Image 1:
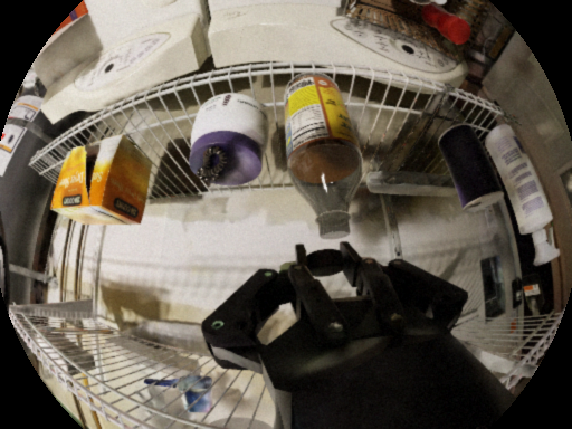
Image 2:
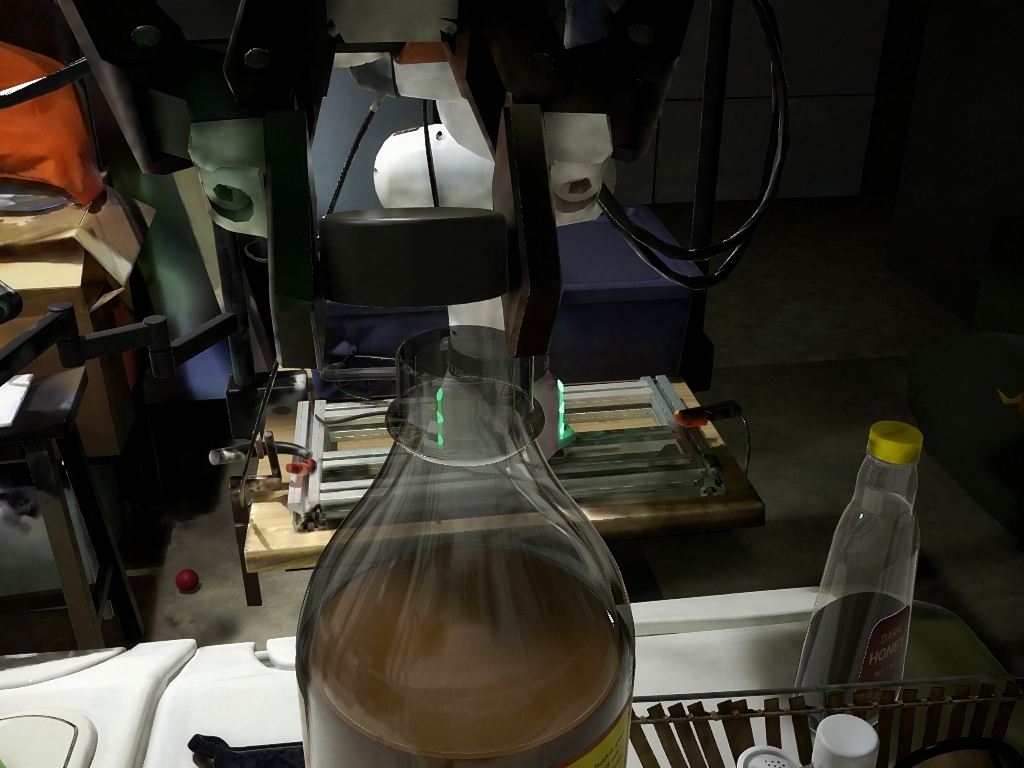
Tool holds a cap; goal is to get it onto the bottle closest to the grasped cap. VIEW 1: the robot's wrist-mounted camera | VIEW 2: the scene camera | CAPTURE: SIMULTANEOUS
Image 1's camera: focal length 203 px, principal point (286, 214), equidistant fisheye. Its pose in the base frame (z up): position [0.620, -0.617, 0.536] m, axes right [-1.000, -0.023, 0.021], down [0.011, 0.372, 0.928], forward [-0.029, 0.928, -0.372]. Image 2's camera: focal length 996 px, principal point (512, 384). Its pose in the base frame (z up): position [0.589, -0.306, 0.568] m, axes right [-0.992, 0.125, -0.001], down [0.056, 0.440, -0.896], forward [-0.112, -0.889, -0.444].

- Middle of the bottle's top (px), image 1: (334, 235)
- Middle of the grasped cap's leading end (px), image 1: (323, 256)
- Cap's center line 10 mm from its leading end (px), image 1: (325, 268)
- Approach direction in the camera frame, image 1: [-0.02, -0.93, 0.37]
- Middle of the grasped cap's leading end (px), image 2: (416, 292)
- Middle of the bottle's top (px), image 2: (463, 349)
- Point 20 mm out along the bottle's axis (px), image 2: (461, 241)
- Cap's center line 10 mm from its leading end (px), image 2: (413, 230)
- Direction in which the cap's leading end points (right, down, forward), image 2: [0.02, 0.97, 0.24]
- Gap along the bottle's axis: 14 mm
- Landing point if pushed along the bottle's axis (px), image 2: (419, 373)
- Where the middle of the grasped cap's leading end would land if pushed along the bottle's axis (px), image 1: (322, 239)
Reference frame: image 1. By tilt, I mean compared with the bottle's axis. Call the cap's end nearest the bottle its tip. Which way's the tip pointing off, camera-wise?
Away from the camera.
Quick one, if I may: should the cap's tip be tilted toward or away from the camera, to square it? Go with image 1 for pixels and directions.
Toward
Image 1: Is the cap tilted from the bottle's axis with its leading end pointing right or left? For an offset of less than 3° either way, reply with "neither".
Left
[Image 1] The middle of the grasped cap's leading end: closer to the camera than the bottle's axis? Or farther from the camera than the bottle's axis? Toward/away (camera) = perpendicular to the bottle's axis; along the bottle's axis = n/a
Farther
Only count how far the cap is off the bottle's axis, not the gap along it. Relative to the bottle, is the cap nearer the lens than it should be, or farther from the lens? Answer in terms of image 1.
Farther
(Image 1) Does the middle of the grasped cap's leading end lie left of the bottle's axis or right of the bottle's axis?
Left
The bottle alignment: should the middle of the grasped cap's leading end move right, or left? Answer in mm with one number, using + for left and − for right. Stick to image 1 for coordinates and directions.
-10
